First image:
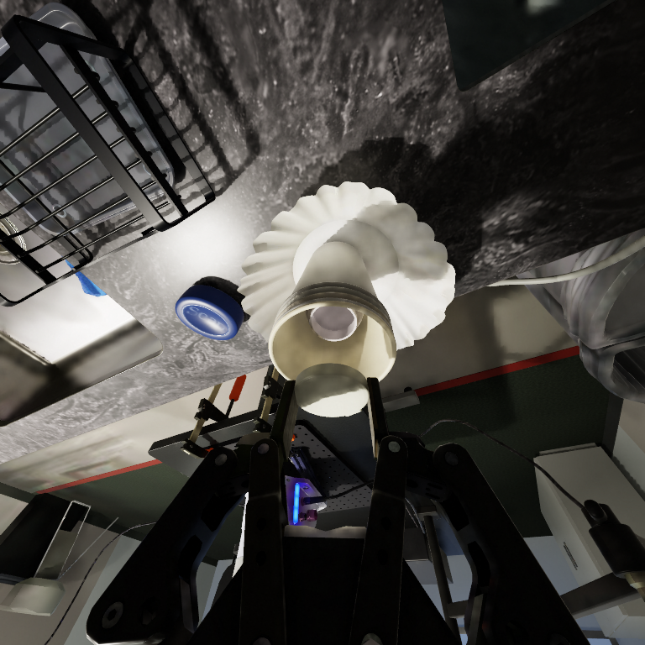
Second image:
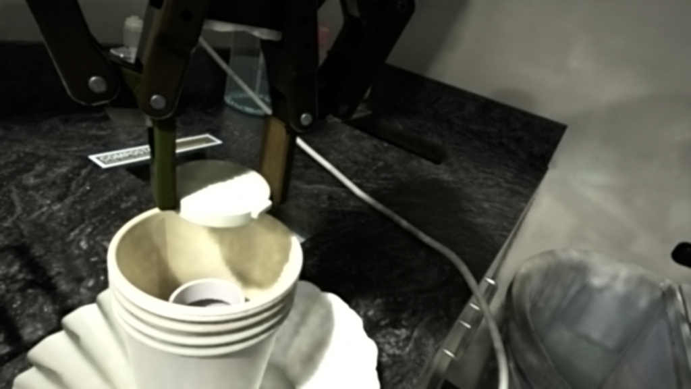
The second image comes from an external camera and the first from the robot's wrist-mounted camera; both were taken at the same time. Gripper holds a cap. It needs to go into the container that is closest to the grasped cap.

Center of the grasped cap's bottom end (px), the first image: [331, 386]
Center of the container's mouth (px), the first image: [331, 355]
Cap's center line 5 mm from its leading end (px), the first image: [331, 393]
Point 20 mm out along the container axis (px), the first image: [330, 378]
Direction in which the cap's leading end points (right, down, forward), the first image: [0.04, -0.65, 0.75]
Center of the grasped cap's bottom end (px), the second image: [218, 198]
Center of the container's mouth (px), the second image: [212, 246]
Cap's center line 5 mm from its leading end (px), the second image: [219, 188]
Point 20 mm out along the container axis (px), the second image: [216, 210]
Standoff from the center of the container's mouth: 26.3 mm
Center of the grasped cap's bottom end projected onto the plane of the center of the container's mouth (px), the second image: [213, 246]
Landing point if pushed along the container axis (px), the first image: [332, 355]

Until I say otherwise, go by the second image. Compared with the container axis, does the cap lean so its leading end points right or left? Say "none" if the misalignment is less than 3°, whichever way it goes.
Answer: none

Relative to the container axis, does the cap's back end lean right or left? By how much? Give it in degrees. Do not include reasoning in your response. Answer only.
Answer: Right, 1°

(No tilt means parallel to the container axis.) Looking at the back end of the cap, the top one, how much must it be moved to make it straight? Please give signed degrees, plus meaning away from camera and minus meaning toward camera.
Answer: +3°

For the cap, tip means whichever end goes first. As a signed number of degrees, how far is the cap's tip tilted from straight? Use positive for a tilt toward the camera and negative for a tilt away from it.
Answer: -3°

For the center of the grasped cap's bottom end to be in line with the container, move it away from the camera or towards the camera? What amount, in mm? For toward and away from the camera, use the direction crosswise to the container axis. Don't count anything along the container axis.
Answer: Towards, 0.4 mm
